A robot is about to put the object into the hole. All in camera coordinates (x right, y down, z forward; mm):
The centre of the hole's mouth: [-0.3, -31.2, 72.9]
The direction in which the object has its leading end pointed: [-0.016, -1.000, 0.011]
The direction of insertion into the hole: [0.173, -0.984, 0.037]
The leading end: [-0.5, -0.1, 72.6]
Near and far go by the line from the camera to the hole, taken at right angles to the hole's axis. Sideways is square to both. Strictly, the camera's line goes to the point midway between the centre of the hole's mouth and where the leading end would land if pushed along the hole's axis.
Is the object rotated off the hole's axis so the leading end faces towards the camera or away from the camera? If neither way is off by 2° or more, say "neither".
neither
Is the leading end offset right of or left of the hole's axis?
right
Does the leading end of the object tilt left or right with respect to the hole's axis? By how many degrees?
11° left
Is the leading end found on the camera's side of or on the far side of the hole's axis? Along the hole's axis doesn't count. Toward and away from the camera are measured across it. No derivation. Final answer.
far side
